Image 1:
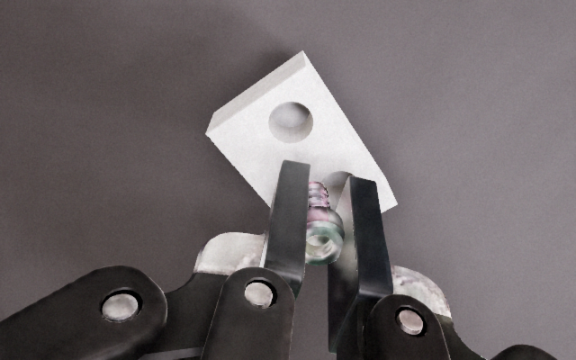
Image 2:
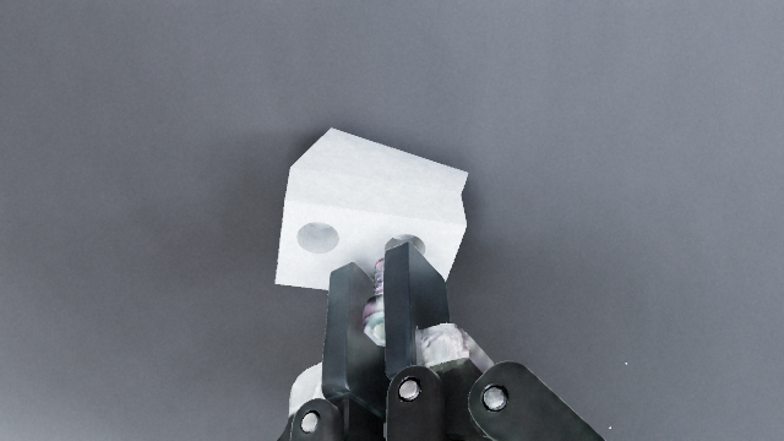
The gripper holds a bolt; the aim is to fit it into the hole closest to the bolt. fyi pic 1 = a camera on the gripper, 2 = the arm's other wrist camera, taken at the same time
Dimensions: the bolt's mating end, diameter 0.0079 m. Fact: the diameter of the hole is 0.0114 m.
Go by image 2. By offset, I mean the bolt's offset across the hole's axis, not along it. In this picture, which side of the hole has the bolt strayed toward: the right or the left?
It has strayed toward the left.
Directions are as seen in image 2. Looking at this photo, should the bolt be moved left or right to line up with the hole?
It should be moved right.
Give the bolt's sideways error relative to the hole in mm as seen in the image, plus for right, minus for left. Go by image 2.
-4.9 mm
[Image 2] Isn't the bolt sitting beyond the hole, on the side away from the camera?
Yes
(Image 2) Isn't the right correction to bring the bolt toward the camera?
Yes
